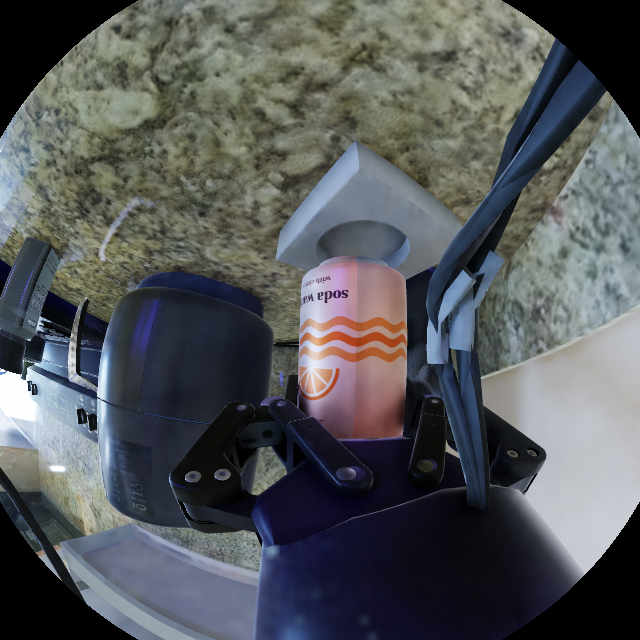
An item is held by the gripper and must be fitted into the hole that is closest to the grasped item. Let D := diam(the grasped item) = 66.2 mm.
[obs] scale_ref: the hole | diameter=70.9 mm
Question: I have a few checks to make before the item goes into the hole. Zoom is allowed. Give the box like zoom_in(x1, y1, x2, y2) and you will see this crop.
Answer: zoom_in(190, 100, 580, 490)
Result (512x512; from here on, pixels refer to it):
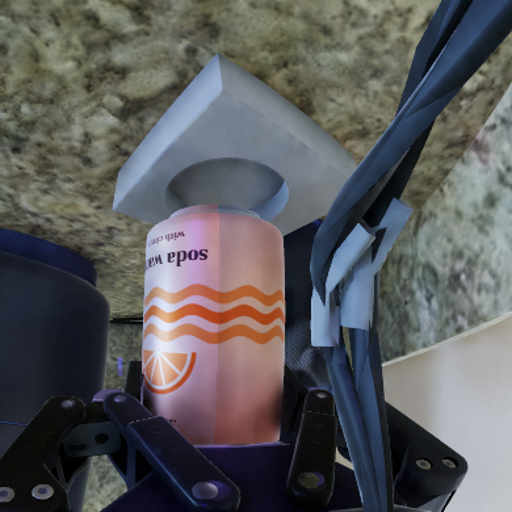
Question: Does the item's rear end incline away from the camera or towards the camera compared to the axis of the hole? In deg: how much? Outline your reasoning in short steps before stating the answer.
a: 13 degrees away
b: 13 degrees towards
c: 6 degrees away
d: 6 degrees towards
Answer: If it were straight, the item would be seen about 58° from end-on
It's seen about 71° from end-on
Its rear end leans 71 - 58 = 13° away from the camera, so its leading end points towards the camera
Final answer: a
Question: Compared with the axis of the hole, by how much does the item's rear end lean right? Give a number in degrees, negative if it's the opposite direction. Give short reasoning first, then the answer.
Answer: Leading end at (214, 221)
50 mm back along its center line: (214, 323)
If it were straight, that would be at (216, 319)
The difference has a component of 2.6 px left
At about 2.2 px/mm, that's 2.6 / 2.2 = 1.2 mm
Its rear end leans asin(1.2 / 50) = 1° that way, so its leading end points right
Final answer: -1
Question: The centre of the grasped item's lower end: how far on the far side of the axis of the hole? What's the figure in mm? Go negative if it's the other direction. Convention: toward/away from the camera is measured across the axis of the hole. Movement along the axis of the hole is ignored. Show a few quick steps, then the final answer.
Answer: Leading end at (214, 221), hole at (227, 199)
Gap along the axis ≈ 24.6 mm
Pushed straight in, it lands at (213, 182)
Its miss has a component of 17.4 px towards the camera
Scale that way ≈ 1.08 px/mm
Offset = 17.4 / 1.08 = 16.1 mm
Final answer: -16.1
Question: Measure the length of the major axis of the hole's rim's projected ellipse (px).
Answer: 123
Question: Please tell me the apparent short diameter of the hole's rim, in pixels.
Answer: 73
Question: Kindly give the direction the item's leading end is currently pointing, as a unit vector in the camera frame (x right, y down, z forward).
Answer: [0.03, -0.99, 0.13]
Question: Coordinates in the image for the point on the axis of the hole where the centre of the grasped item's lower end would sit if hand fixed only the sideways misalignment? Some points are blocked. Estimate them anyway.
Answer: (228, 236)
